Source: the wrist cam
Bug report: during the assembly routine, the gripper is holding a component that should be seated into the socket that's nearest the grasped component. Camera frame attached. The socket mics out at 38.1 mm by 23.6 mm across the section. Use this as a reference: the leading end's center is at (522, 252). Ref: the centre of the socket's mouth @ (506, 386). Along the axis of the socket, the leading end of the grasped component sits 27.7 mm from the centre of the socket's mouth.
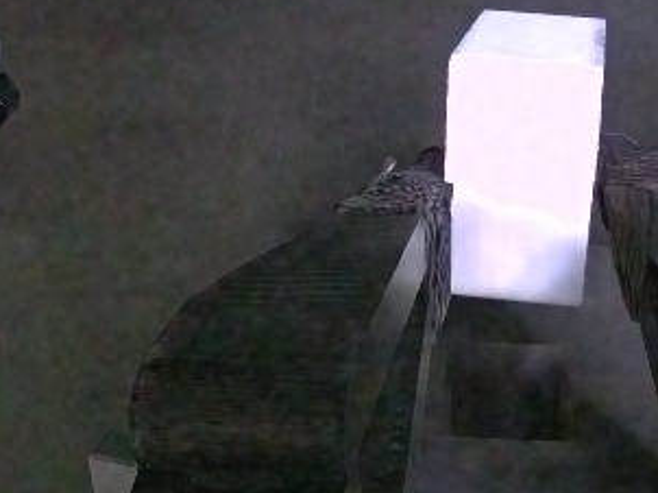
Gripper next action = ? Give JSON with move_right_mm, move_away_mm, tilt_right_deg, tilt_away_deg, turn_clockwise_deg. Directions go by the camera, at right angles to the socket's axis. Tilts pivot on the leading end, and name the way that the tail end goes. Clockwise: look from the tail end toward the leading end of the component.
{"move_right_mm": -1.5, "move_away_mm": 2.0, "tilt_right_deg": -1, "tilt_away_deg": 8, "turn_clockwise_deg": -5}

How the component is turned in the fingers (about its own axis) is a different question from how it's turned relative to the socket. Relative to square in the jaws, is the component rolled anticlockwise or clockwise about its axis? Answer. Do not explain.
clockwise
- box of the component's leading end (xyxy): [441, 204, 588, 312]
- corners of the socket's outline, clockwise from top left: (450, 340), (565, 345), (576, 441), (434, 434)
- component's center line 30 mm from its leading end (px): (533, 87)
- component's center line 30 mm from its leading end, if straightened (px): (531, 82)
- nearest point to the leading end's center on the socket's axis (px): (514, 248)
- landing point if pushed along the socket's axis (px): (514, 391)
